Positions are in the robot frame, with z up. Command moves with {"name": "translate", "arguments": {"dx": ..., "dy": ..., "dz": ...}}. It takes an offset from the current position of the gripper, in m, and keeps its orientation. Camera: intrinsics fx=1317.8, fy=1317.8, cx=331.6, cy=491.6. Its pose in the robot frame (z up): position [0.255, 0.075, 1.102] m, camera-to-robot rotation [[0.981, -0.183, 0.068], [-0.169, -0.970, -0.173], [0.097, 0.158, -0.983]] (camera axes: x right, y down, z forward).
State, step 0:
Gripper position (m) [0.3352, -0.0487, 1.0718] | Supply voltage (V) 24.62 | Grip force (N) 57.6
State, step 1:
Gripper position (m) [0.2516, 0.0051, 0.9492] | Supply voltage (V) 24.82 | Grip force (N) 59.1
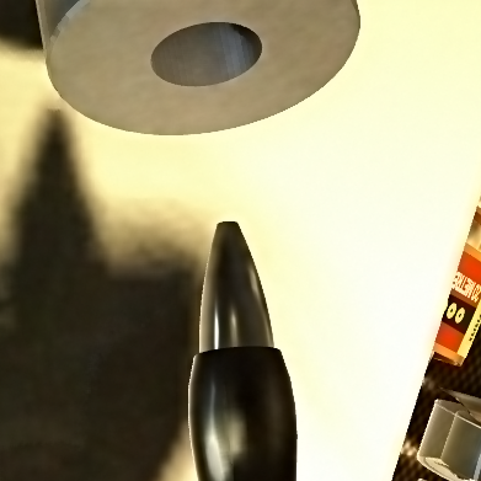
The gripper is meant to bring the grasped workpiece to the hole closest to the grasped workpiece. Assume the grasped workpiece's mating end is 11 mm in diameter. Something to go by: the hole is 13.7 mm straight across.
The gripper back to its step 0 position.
{"name": "translate", "arguments": {"dx": 0.0836, "dy": -0.0538, "dz": 0.1226}}

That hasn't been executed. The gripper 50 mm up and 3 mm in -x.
{"name": "translate", "arguments": {"dx": -0.0030, "dy": 0.0000, "dz": 0.0500}}

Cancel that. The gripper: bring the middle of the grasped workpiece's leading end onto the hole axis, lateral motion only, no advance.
{"name": "translate", "arguments": {"dx": 0.0012, "dy": 0.0024, "dz": 0.0057}}
